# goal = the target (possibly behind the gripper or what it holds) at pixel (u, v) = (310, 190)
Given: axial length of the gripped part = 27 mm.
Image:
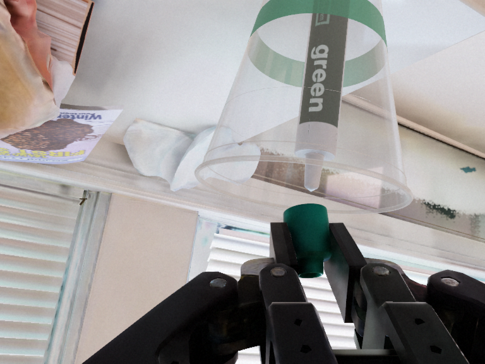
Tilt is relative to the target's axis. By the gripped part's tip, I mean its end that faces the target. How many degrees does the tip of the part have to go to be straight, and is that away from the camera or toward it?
13°, toward the camera
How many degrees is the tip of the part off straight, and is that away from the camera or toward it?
13°, away from the camera
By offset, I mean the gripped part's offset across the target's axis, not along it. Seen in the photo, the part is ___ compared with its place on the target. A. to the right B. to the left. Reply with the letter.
B
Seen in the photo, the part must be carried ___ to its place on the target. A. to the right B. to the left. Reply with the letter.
A
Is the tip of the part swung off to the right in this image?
No.
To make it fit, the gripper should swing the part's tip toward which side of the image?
Right
